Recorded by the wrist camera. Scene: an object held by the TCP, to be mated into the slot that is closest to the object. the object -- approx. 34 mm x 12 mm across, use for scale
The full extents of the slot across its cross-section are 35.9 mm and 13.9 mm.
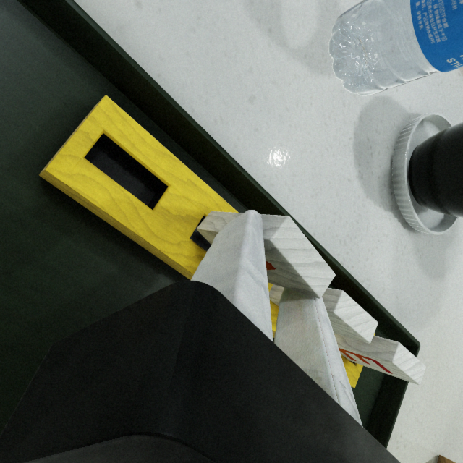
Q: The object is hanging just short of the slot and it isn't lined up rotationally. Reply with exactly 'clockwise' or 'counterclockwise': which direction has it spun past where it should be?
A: clockwise

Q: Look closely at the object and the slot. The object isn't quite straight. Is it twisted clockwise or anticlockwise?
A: clockwise

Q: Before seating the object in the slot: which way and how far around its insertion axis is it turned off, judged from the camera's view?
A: clockwise 7°

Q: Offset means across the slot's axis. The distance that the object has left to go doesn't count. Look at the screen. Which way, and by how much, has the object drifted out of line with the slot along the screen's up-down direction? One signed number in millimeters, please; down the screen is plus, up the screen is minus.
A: -2.0 mm

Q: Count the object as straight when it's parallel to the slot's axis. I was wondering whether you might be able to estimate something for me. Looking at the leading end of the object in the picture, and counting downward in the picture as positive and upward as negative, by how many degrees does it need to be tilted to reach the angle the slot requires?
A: +4°

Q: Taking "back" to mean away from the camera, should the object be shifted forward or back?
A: back

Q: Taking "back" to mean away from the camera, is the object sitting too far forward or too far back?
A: too far forward

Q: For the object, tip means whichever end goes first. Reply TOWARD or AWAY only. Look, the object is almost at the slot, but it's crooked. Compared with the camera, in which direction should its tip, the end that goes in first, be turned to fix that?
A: TOWARD
